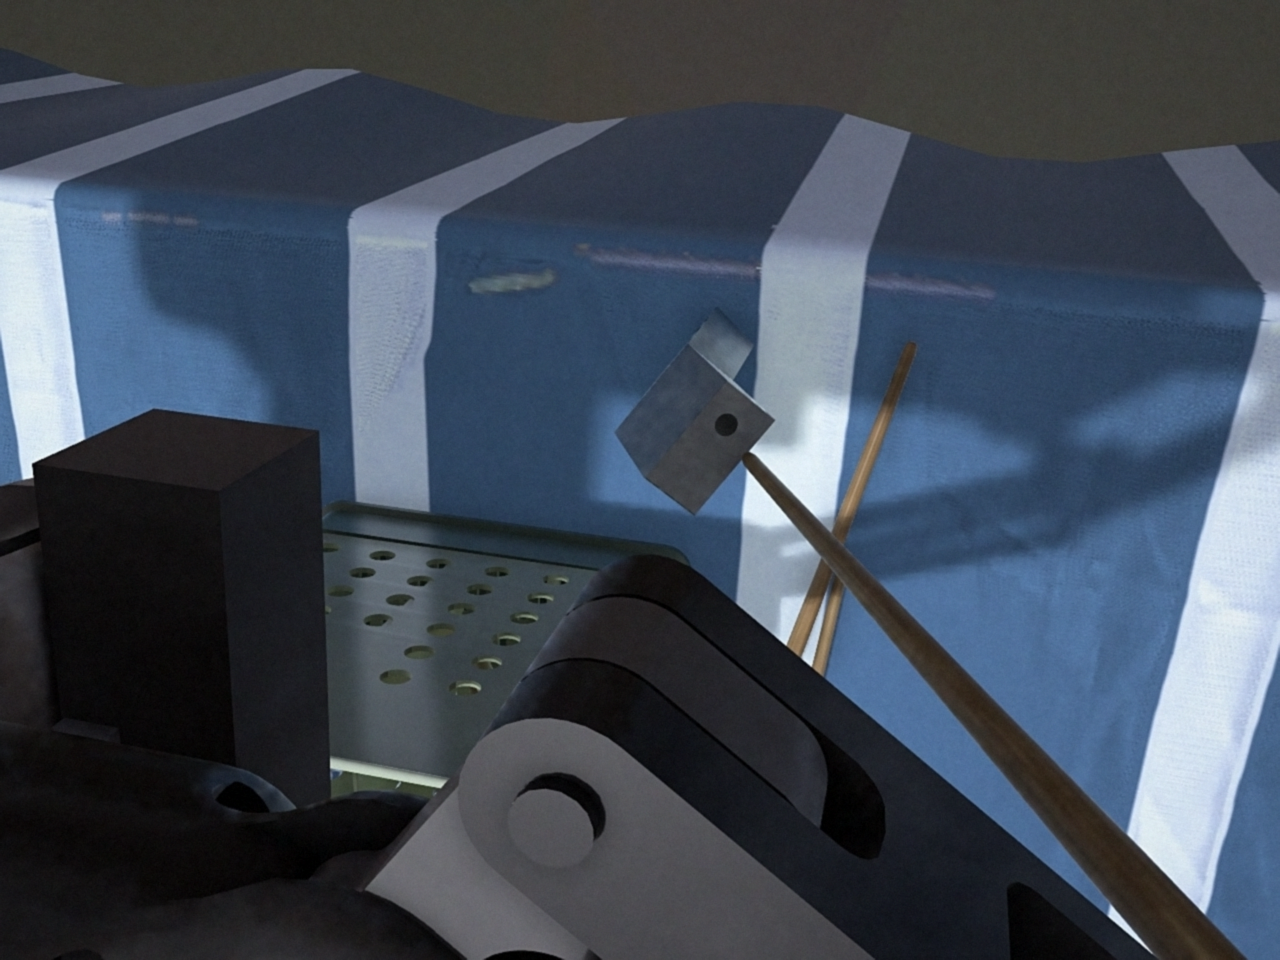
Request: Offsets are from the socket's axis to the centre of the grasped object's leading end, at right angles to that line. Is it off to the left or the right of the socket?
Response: right
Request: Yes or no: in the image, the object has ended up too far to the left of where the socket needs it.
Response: No
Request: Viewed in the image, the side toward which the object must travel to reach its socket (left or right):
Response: Left
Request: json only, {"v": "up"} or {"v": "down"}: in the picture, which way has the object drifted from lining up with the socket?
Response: {"v": "down"}
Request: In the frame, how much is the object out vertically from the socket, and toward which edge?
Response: 8.2 mm, toward the bottom edge
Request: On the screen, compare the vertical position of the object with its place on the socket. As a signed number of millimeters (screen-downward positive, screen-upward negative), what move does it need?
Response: -8.2 mm
